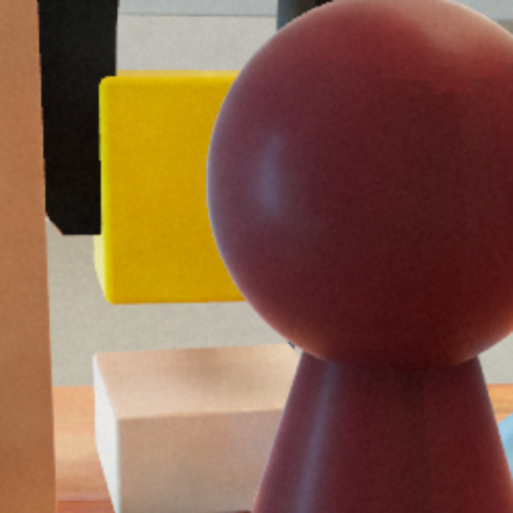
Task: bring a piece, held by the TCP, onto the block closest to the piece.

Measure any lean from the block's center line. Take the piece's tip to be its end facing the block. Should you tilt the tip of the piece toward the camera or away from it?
away
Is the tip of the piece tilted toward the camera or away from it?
toward
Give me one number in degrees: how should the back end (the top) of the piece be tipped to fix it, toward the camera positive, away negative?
+6°
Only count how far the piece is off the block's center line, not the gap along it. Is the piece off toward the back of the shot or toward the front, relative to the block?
Toward the back
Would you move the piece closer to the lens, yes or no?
Yes
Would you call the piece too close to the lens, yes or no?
No
